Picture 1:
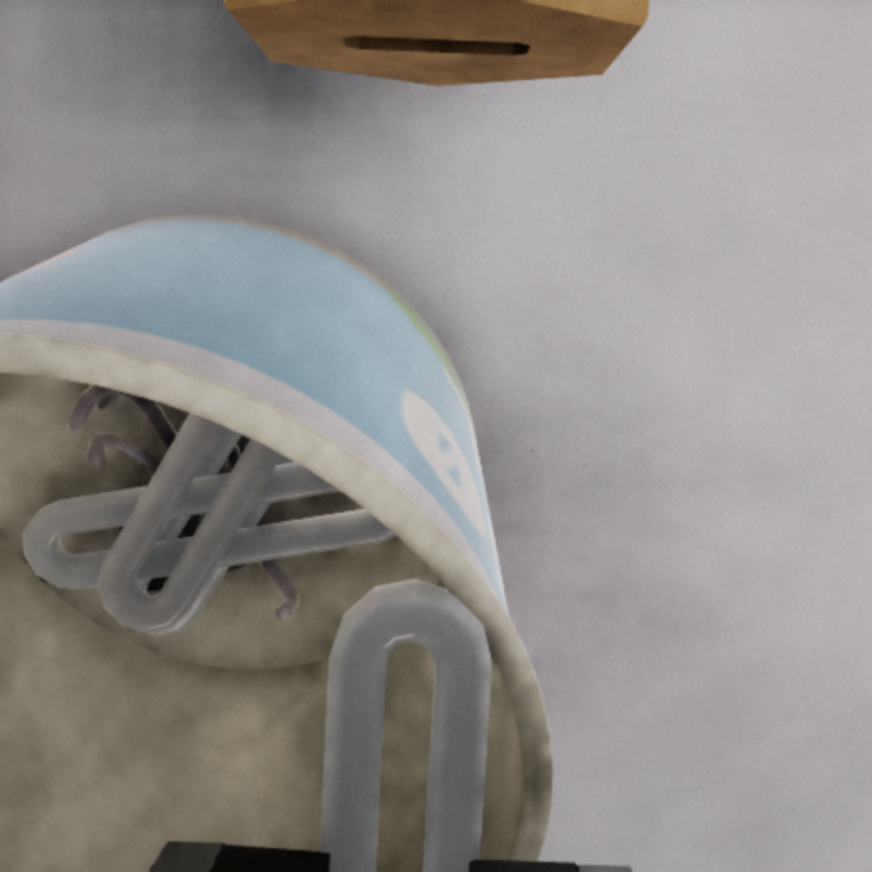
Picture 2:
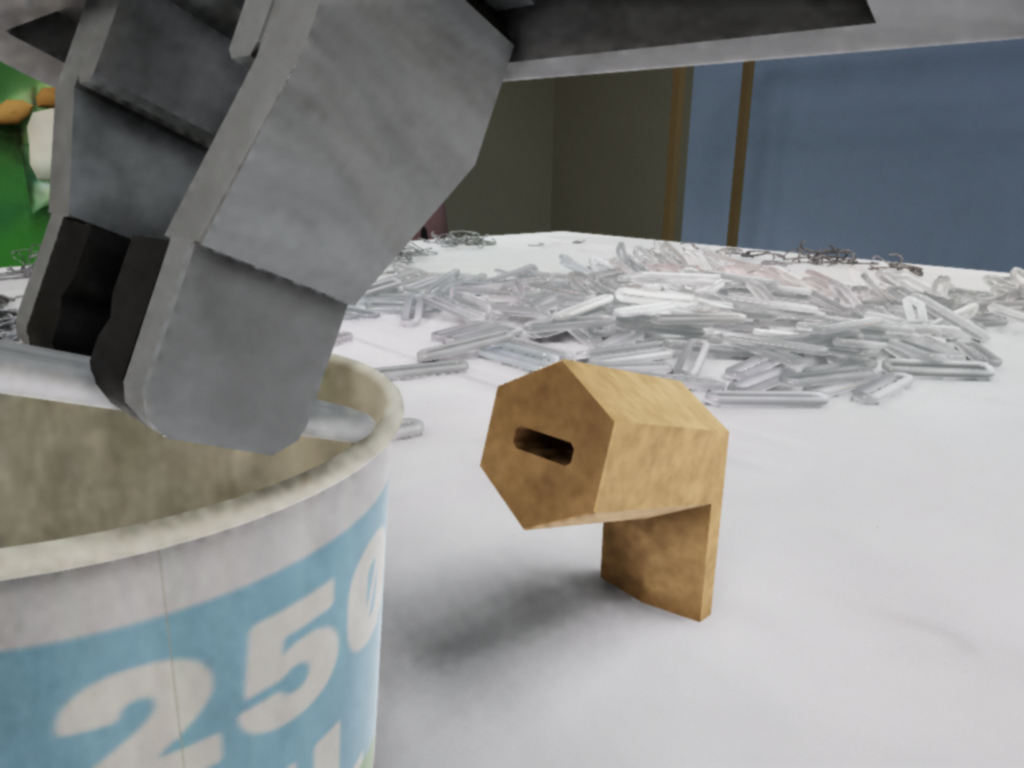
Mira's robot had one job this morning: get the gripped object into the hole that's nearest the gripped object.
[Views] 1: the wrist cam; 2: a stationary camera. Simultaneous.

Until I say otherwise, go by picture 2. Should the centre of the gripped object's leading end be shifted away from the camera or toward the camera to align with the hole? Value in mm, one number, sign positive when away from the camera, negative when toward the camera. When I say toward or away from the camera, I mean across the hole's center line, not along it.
0.4
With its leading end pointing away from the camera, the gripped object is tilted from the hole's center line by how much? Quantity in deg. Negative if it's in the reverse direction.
0
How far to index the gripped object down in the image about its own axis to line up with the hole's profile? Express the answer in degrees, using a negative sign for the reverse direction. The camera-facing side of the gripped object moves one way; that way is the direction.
1
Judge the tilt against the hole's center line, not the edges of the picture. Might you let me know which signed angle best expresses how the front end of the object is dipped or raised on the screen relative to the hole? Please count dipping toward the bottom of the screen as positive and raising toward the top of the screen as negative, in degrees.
+5°
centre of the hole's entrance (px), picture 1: x=436, y=46
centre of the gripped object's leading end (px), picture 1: x=415, y=581
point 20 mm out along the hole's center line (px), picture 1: x=426, y=298
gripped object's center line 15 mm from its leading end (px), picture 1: x=405, y=747
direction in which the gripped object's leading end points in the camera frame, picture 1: [0.06, -0.99, -0.10]
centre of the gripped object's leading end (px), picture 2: x=364, y=425
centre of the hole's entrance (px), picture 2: x=542, y=445
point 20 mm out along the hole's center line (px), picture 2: x=472, y=442
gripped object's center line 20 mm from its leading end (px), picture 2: x=243, y=405
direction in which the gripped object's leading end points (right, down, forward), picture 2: [0.64, 0.17, 0.75]
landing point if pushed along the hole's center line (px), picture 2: x=544, y=435
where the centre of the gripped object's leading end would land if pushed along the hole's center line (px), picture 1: x=435, y=40
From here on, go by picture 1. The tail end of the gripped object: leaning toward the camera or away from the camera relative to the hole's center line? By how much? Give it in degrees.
5° toward
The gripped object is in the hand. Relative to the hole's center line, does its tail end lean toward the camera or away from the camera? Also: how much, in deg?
5° toward
